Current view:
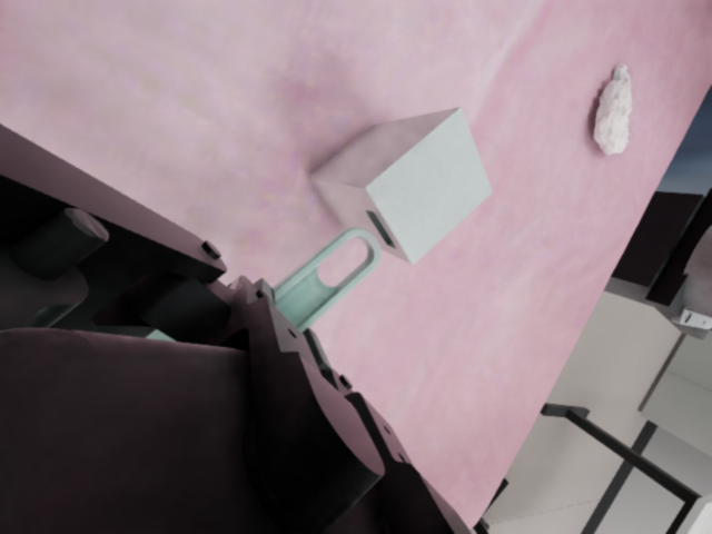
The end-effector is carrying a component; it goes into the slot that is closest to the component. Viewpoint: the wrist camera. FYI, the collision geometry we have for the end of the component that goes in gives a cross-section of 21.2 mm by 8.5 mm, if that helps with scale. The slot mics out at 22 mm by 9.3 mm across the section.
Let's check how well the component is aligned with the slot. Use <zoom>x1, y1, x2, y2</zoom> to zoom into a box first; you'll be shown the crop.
<zoom>260, 130, 460, 330</zoom>
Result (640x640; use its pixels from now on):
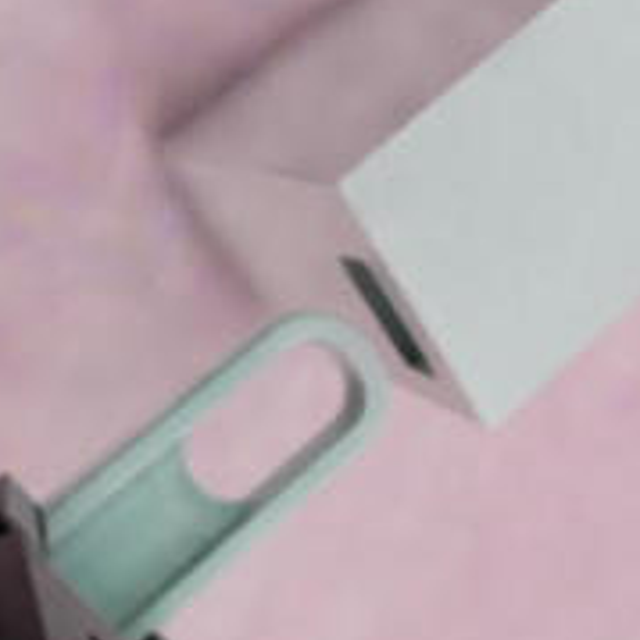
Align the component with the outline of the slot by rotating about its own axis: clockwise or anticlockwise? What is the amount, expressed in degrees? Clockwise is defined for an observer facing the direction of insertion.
12 degrees clockwise
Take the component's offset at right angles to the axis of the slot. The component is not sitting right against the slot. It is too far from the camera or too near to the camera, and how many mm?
Too near to the camera, by 6.9 mm.
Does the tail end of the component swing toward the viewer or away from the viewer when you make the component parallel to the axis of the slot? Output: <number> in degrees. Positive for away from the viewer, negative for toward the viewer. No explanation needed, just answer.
-1
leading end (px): (361, 341)
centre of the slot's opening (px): (387, 317)
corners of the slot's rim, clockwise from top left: (333, 252), (365, 262), (440, 381), (407, 366)
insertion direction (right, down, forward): [0.74, -0.66, 0.14]
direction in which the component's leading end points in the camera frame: [0.75, -0.65, 0.12]
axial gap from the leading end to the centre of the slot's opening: 6.8 mm
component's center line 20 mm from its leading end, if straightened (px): (249, 438)
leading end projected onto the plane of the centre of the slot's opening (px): (398, 308)
